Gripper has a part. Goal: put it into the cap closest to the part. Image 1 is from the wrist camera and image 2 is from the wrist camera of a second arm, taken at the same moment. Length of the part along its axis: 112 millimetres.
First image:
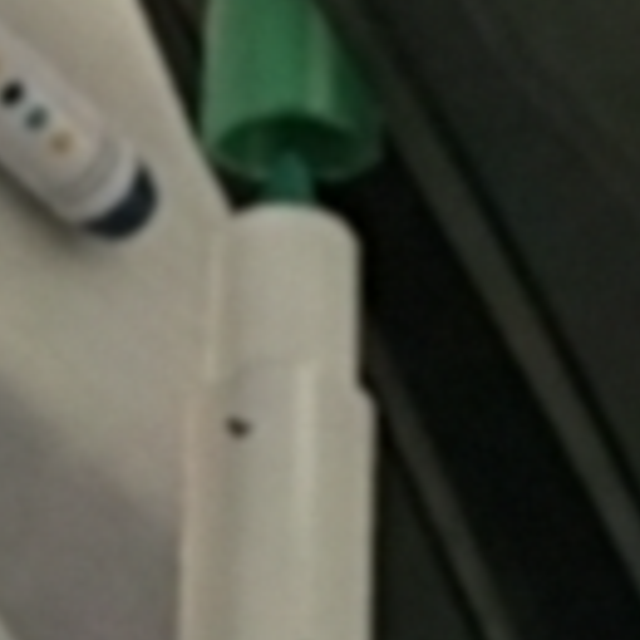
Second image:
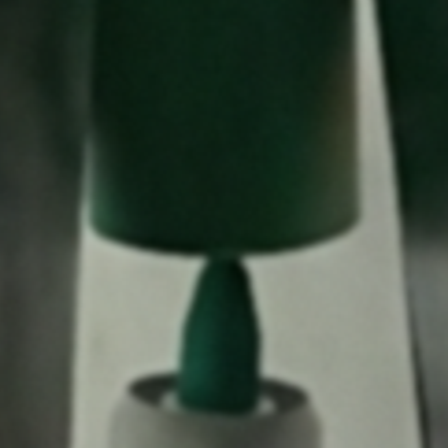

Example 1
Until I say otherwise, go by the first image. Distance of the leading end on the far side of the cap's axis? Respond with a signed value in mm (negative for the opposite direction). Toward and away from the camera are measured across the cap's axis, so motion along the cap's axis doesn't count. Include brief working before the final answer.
The first image: leading end at (288, 155), cap at (290, 147)
The second image: leading end at (225, 248), cap at (225, 233)
Let g be the gap along the axis, d the offset away from the first image's camera, and s the offset to the right in the first image
s ≈ -0.2 mm
In the first image it looks 0.6 mm out along the axis: 0.91 g + 0.42 d = 0.6
In the second image it looks 0.0 mm across the axis (right is positive): 0.89 d - 0.45 s = 0.0
Solving: g = 0.7 mm, d = -0.1 mm
=> -0.1
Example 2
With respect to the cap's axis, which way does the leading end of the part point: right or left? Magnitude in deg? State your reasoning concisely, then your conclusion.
Leading end at (288, 155)
30 mm back along its center line: (276, 564)
If it were straight, that would be at (269, 573)
The difference has a component of 6.1 px right
At about 15.56 px/mm, that's 6.1 / 15.56 = 0.4 mm
Its back end leans asin(0.4 / 30) = 1° that way, so its leading end points left
=> Left, 1°
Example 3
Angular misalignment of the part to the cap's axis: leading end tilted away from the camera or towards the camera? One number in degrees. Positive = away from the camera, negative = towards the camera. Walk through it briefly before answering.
If it were straight, the part would be seen about 65° from end-on
It's seen about 61° from end-on
Its back end leans 65 - 61 = 4° towards the camera, so its leading end points away from the camera
=> 4
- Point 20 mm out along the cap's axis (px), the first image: (279, 419)
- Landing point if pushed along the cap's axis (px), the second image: (225, 232)
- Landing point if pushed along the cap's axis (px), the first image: (288, 146)
